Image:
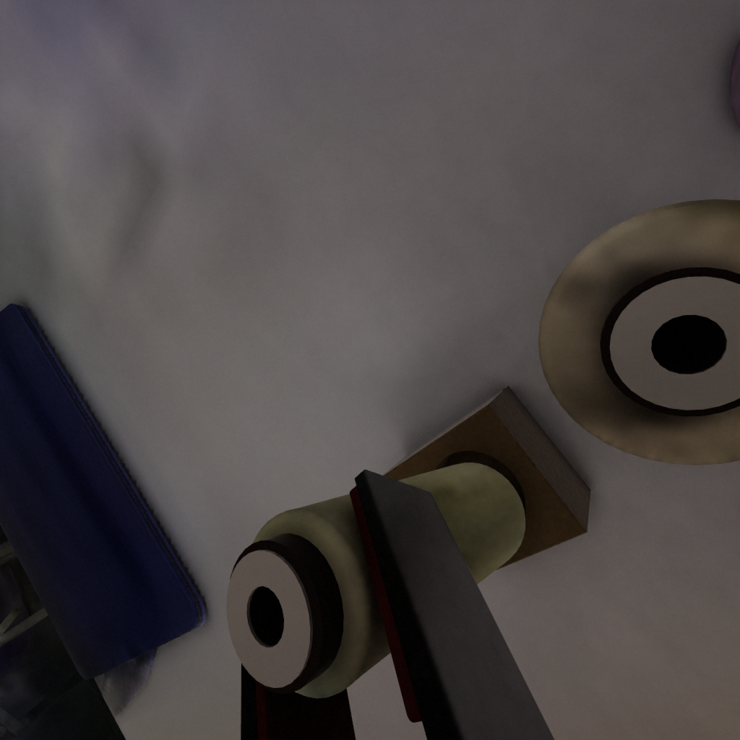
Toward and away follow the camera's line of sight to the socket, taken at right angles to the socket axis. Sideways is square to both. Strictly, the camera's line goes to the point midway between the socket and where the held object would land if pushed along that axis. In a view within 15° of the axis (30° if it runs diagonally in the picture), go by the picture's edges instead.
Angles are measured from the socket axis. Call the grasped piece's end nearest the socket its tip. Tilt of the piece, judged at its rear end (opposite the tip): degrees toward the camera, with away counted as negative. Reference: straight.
12°
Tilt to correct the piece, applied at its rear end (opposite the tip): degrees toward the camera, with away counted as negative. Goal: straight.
-12°
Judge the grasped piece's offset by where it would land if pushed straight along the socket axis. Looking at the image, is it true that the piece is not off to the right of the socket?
No
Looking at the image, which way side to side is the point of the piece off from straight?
Right
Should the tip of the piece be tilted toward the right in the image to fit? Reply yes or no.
no
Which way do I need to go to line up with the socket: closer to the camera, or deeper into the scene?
Deeper into the scene.
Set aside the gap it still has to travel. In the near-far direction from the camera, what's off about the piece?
It's too near the camera.
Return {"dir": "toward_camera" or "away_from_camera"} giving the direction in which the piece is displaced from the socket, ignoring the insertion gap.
{"dir": "toward_camera"}
